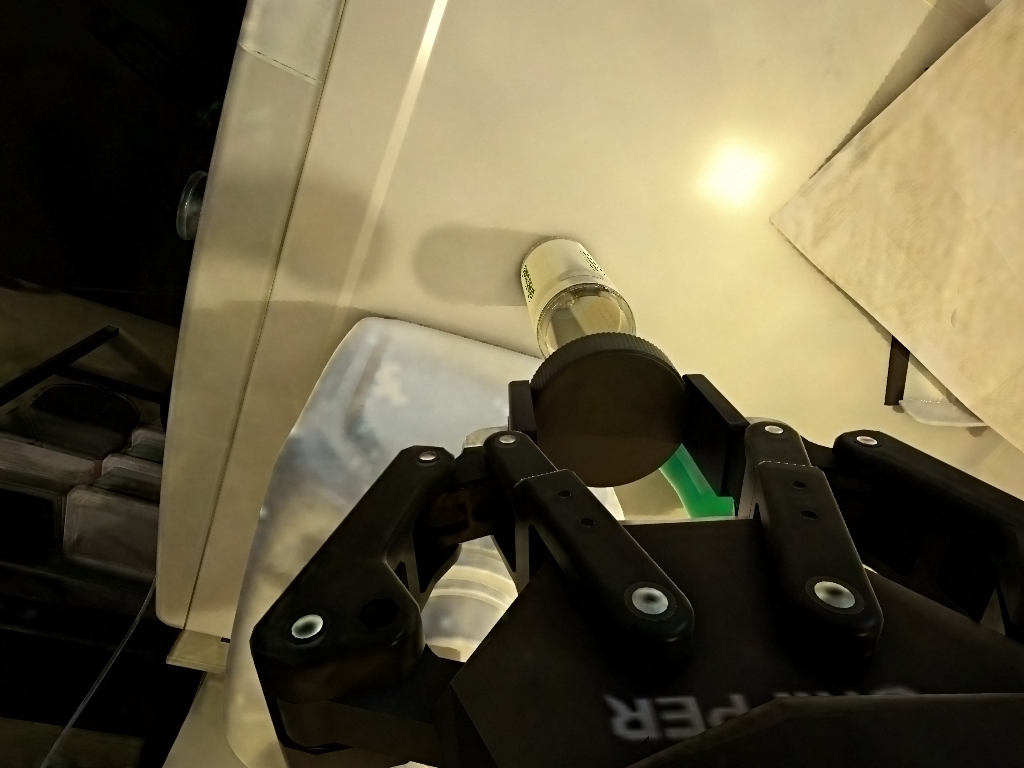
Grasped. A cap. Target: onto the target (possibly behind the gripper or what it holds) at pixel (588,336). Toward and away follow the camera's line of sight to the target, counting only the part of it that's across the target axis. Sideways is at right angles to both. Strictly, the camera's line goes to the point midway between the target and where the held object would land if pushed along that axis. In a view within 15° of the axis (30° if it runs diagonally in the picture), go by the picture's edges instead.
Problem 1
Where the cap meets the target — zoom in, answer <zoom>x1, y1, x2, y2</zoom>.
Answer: <zoom>440, 200, 740, 500</zoom>
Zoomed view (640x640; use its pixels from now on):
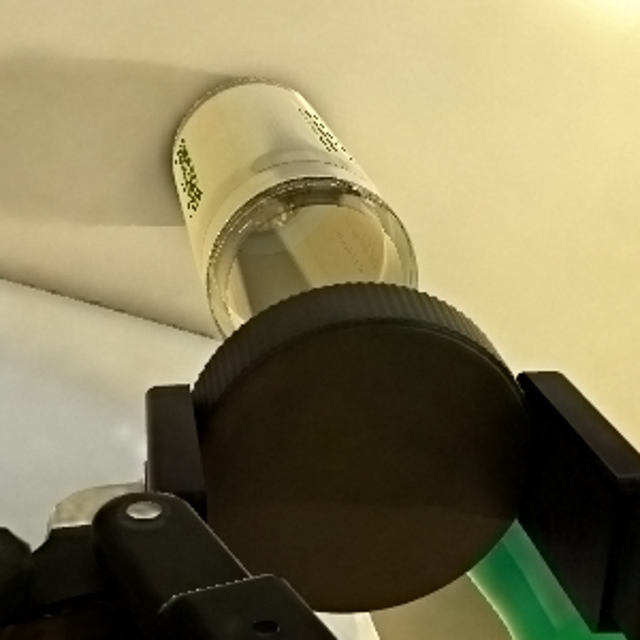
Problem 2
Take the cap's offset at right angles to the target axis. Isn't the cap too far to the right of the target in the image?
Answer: No
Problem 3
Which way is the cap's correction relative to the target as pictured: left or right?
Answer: Right
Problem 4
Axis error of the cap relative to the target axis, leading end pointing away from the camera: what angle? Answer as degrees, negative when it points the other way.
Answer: 0
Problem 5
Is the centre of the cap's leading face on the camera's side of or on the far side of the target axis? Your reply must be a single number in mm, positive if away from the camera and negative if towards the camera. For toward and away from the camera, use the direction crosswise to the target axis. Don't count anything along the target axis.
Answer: -10
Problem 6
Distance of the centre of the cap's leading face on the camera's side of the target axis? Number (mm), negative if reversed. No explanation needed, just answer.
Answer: 10
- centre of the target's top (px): (315, 291)
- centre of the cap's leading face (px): (345, 433)
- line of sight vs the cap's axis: 33 deg
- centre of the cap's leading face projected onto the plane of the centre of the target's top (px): (272, 263)
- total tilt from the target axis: 1 deg
